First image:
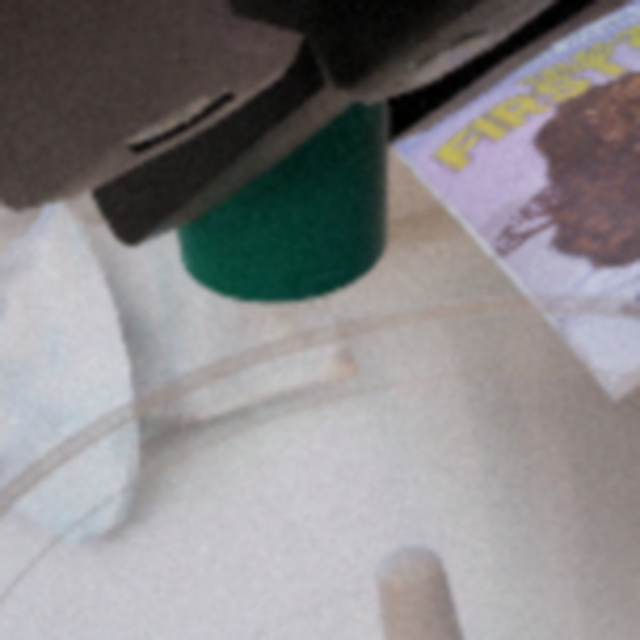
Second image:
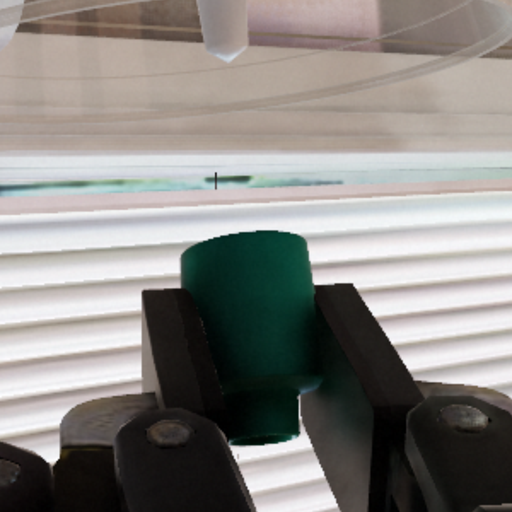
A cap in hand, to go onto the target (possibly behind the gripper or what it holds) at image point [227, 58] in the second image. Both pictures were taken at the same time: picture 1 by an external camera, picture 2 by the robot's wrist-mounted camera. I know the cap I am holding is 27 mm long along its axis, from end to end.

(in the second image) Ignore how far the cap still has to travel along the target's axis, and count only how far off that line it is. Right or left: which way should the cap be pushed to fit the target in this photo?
It should be pushed to the right.
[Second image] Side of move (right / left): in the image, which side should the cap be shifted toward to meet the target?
Right
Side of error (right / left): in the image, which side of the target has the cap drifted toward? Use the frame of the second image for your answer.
Left
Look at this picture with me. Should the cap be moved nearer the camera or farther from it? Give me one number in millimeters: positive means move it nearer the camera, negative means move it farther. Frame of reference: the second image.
+5.4 mm
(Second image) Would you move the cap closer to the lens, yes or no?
Yes
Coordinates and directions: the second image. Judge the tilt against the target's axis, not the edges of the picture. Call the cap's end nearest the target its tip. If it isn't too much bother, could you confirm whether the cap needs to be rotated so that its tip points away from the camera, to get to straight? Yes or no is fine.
No
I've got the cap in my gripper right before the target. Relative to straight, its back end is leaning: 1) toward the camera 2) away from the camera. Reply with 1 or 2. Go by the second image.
1
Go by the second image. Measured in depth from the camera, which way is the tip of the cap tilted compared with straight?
Away from the camera
